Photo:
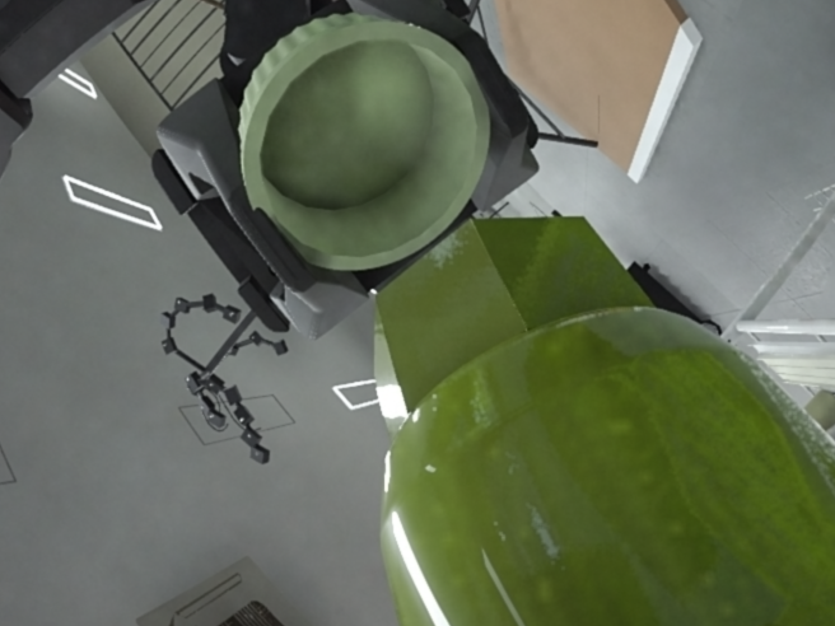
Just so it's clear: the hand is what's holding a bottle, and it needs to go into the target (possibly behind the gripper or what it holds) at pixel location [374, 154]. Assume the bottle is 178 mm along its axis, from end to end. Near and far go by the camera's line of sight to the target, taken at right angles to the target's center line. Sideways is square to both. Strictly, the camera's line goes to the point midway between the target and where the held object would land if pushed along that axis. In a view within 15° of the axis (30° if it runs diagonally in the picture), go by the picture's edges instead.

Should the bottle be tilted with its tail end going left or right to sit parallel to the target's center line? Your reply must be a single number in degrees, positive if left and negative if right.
-13
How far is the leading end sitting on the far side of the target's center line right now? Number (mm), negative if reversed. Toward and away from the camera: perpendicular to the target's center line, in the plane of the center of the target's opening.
9.1
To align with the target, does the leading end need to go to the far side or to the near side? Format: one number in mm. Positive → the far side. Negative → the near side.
-9.1
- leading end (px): x=502, y=325
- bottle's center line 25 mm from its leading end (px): x=626, y=557
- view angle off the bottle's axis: 50 degrees
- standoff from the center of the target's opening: 25.5 mm
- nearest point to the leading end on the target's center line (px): x=473, y=257
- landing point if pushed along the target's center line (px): x=402, y=212
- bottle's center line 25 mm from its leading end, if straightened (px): x=689, y=513
